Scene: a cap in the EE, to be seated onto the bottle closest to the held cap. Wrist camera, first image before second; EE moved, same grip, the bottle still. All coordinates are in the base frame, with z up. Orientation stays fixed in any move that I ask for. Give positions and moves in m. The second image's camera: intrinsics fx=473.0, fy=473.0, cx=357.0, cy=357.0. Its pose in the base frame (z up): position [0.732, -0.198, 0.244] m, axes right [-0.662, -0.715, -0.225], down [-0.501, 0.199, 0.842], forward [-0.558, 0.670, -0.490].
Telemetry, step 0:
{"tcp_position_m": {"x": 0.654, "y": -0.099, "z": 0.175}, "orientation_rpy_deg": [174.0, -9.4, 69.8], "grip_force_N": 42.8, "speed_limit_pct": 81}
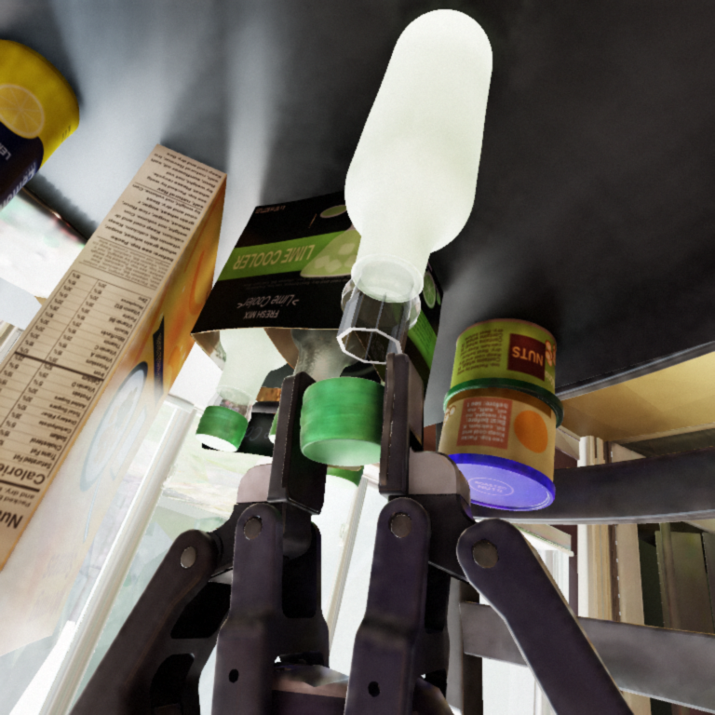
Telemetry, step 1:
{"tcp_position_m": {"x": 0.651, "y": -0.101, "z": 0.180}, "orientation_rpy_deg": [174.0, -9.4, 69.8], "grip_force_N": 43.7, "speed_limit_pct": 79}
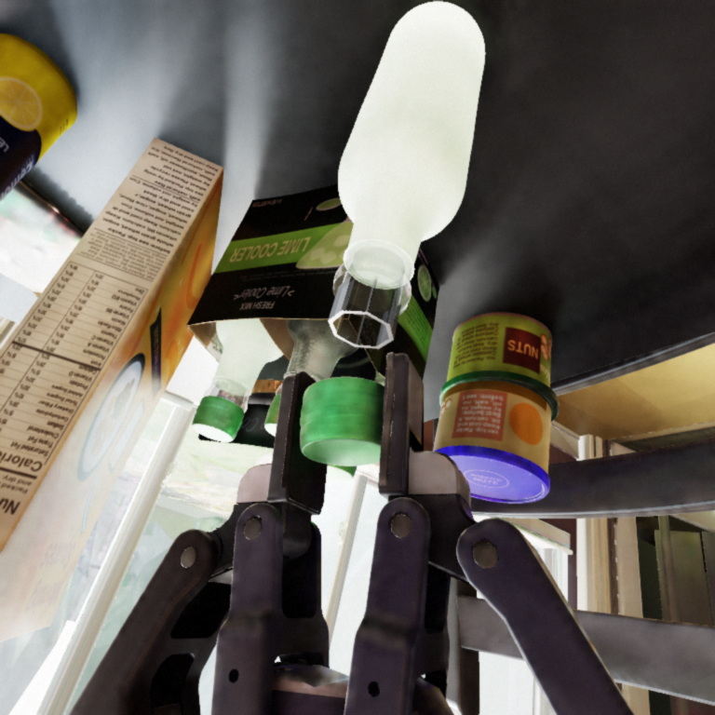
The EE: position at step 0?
{"x": 0.654, "y": -0.099, "z": 0.175}

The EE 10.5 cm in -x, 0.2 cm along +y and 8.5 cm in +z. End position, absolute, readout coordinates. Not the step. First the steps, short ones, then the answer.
Now at {"x": 0.651, "y": -0.101, "z": 0.180}
Move by {"x": -0.105, "y": 0.002, "z": 0.085}
x: 0.651 - 0.105 = 0.546
y: -0.101 + 0.002 = -0.099
z: 0.180 + 0.085 = 0.265
So: {"x": 0.546, "y": -0.099, "z": 0.265}

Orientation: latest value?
[174.0, -9.4, 69.8]
